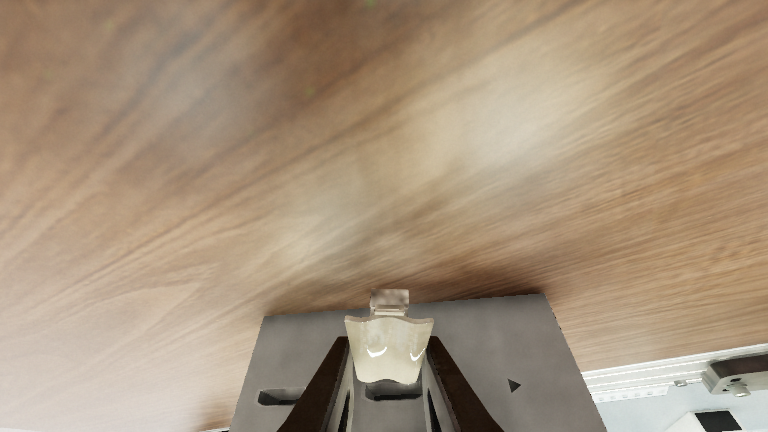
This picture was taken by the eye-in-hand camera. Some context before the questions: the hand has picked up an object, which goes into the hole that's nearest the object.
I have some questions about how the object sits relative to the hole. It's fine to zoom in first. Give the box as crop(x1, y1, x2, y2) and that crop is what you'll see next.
crop(290, 250, 460, 420)
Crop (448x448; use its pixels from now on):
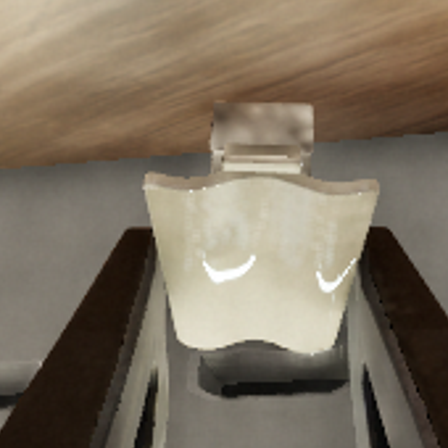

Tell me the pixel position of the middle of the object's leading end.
(255, 340)

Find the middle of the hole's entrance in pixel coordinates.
(273, 372)

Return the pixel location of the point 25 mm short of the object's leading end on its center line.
(257, 284)

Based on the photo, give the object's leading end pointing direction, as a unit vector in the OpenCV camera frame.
[0.00, 0.71, 0.71]

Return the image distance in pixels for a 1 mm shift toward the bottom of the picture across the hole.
6.7

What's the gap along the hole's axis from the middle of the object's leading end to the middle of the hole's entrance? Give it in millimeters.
Can't tell exactly from nearly end-on: probably 16 to 32 mm. A look from the side would settle it.

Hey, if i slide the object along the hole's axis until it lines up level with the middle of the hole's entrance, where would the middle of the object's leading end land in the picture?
(272, 372)

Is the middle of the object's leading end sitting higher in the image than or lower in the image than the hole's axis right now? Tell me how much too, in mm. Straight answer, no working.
0 mm

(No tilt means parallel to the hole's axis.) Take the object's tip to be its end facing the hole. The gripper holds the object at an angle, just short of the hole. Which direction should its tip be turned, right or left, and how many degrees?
Right, 9 degrees

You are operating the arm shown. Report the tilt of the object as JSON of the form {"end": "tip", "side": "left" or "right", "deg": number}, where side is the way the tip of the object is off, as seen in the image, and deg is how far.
{"end": "tip", "side": "left", "deg": 9}

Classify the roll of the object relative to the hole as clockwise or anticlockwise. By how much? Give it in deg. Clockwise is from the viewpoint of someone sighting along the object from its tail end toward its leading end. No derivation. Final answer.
2° clockwise

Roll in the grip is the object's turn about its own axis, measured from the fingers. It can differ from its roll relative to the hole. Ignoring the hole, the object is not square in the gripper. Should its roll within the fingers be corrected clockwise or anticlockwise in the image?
Anticlockwise

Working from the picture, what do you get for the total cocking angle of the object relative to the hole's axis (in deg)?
9
